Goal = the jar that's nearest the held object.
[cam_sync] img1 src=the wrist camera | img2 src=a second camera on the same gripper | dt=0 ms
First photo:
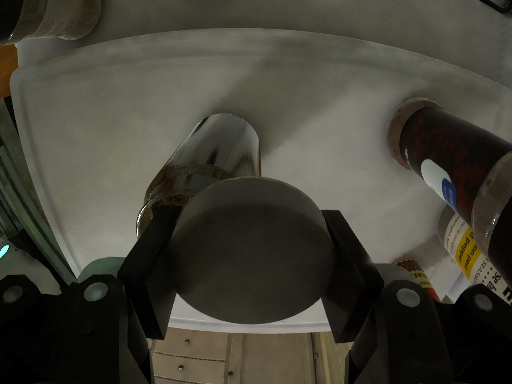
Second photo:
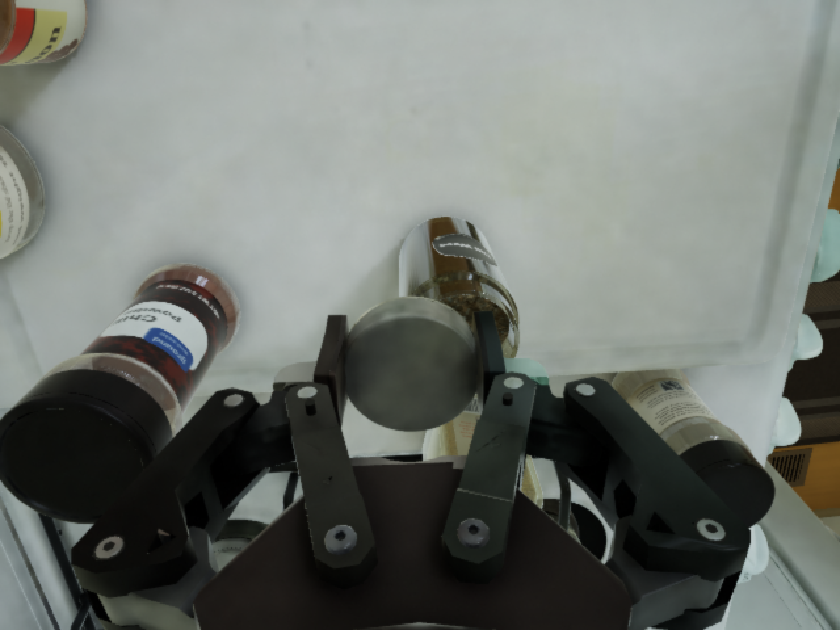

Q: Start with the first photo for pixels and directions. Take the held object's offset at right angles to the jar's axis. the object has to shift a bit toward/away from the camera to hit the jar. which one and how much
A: away, 5.6 mm

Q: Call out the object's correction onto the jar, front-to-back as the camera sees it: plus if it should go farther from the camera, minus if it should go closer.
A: +5.6 mm

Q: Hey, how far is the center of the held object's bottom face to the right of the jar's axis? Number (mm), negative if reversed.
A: 17.3

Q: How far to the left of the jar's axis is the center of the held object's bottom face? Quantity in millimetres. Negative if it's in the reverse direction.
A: -17.3

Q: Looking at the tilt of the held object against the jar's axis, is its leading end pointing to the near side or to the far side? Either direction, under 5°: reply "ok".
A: ok

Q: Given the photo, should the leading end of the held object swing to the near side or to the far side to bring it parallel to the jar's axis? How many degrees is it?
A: near side, 2°

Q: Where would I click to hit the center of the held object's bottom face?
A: [250, 245]

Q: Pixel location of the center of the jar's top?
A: [193, 243]

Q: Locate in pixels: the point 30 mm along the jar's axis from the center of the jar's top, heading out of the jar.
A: [170, 326]

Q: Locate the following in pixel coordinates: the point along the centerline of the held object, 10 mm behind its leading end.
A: [251, 269]

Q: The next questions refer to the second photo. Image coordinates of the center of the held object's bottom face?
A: [411, 355]

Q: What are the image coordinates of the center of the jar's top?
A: [463, 342]

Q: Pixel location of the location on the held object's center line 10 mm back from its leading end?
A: [411, 371]

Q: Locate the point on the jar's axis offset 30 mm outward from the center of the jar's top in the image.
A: [473, 389]

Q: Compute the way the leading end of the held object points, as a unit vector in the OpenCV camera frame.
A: [-0.01, -0.45, 0.89]

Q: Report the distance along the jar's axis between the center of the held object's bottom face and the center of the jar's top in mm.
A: 2.5 mm

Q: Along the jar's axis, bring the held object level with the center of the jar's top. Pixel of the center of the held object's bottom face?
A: [411, 352]

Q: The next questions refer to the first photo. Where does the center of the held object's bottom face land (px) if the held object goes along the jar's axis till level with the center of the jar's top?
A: [251, 240]
